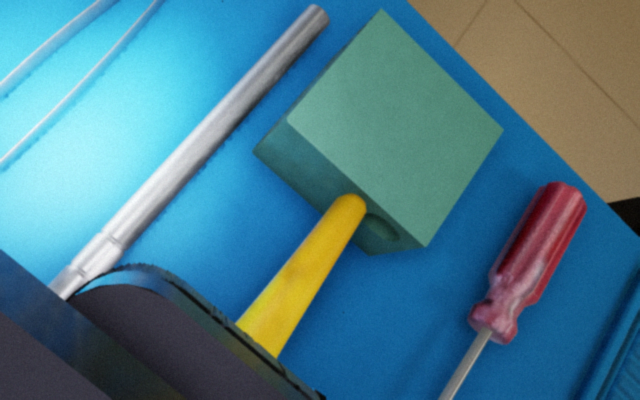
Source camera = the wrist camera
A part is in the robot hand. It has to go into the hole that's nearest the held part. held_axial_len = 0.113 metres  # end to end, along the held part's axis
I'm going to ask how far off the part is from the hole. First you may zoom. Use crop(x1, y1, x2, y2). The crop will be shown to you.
crop(280, 80, 510, 310)
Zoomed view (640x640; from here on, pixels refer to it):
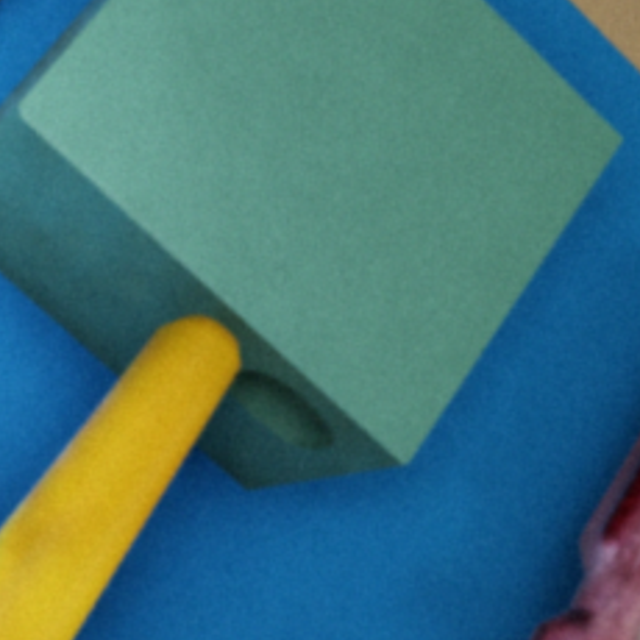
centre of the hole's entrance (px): [279, 409]
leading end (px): [212, 334]
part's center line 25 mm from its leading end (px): [36, 569]
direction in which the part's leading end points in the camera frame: [0.57, -0.73, 0.37]
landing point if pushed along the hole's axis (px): [219, 324]

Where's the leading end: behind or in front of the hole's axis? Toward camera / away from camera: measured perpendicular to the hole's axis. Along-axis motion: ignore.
in front

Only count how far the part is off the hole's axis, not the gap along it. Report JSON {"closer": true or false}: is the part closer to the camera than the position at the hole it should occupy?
{"closer": true}
